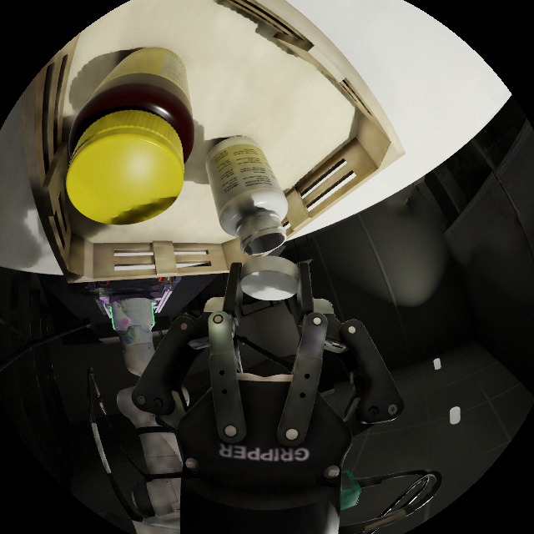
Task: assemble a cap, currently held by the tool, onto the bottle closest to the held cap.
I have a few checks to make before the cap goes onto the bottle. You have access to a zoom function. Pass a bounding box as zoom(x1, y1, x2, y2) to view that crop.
zoom(200, 190, 330, 320)
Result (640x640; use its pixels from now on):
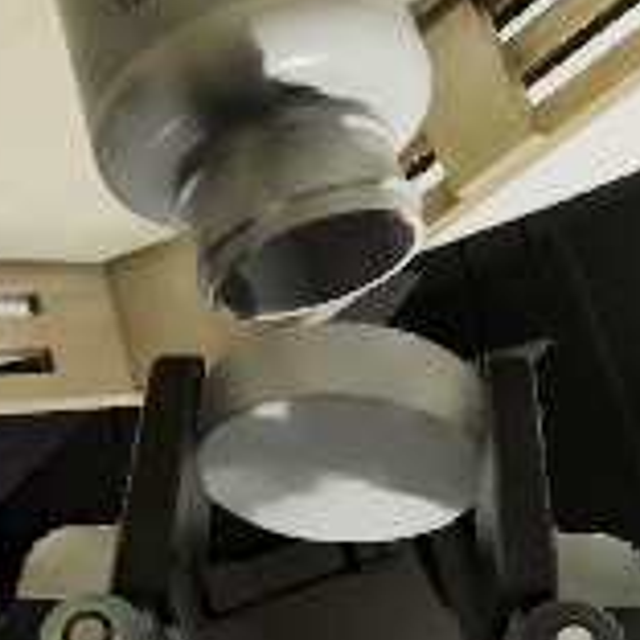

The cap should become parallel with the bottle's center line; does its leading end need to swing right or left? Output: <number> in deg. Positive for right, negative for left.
-18.3

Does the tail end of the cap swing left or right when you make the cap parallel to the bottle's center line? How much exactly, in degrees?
18.3° right

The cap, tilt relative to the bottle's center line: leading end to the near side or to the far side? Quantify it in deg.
21.2° to the far side

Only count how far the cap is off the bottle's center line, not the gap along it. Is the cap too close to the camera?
Yes.
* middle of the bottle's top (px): [319, 269]
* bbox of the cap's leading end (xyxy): [201, 320, 488, 480]
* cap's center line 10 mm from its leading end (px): [340, 472]
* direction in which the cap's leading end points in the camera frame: [0.06, -0.82, 0.57]
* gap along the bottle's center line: 23.8 mm
